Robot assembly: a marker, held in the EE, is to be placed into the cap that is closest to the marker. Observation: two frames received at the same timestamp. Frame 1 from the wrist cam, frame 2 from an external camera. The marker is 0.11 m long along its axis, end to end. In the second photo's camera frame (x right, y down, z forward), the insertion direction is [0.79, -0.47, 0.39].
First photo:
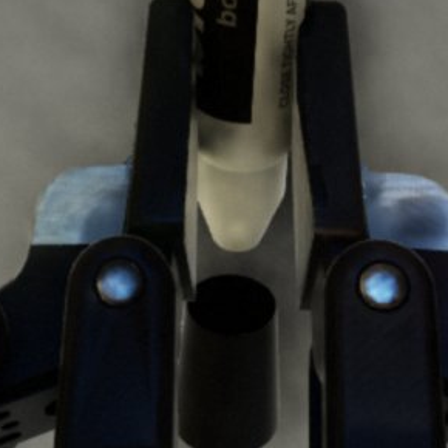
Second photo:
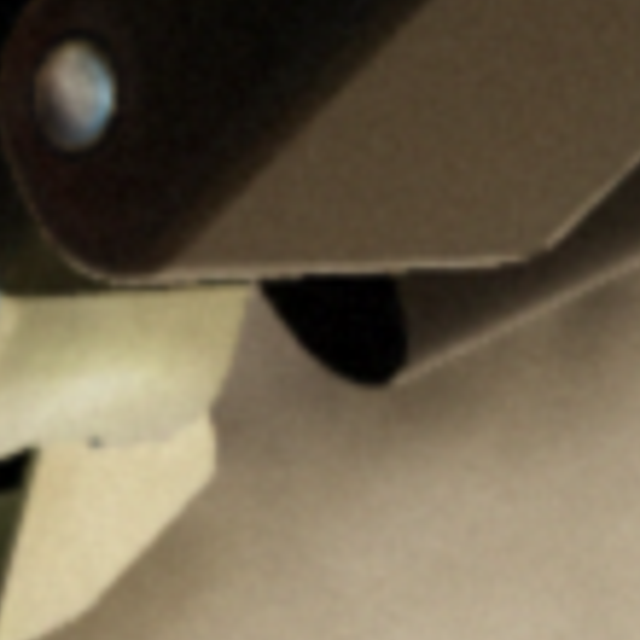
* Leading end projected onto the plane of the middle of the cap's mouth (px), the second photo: x=325, y=319
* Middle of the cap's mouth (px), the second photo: x=321, y=262

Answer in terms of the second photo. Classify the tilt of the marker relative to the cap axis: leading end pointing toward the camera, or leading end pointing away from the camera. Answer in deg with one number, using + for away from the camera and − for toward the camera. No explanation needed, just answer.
5

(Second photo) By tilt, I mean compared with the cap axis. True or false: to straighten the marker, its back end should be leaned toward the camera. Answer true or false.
false
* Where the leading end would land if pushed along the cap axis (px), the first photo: x=233, y=288

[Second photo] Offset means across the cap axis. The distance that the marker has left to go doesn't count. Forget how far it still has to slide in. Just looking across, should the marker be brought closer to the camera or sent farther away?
closer

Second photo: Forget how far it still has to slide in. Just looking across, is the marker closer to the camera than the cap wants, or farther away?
farther away
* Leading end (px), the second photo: x=166, y=416
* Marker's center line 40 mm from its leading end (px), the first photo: x=247, y=22
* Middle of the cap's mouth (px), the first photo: x=231, y=305
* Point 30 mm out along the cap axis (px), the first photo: x=239, y=144
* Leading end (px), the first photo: x=236, y=233

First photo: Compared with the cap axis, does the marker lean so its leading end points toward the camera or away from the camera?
Away

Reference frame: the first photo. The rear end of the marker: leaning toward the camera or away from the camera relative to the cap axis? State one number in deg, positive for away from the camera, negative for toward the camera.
-7
